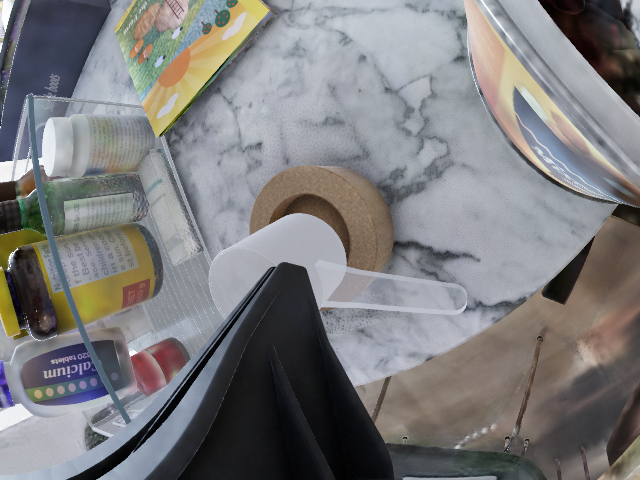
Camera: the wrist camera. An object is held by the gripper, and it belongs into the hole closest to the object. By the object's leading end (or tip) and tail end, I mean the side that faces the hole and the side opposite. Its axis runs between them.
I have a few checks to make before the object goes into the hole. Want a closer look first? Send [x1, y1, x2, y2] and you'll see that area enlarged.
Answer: [220, 160, 430, 370]
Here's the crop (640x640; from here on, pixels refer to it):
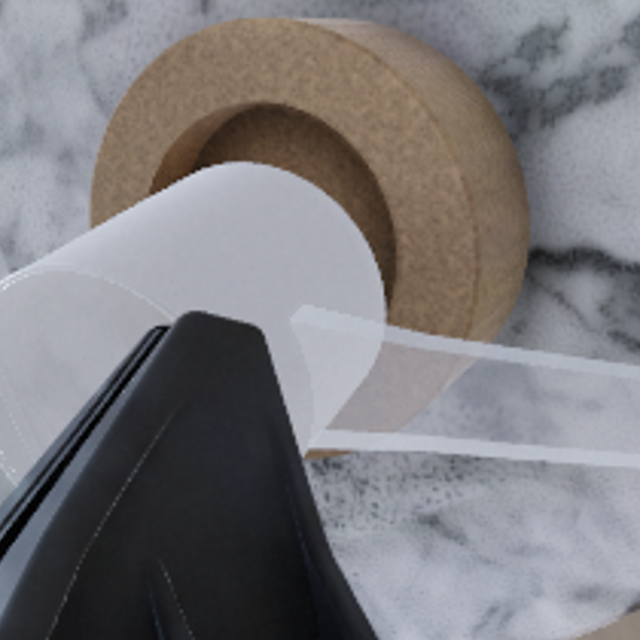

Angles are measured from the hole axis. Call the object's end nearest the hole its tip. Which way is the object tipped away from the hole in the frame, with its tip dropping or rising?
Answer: rising

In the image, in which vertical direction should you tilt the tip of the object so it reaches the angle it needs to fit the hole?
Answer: Down

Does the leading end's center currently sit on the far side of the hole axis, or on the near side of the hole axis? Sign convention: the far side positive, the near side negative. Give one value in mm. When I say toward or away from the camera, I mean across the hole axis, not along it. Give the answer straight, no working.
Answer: -1.5
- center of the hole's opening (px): (261, 247)
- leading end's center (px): (266, 286)
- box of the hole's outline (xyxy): [144, 101, 396, 385]
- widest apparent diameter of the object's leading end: 258 px
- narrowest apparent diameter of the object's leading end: 208 px
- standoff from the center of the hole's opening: 5.4 mm
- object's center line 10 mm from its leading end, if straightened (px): (234, 300)
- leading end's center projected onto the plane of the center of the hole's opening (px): (282, 279)
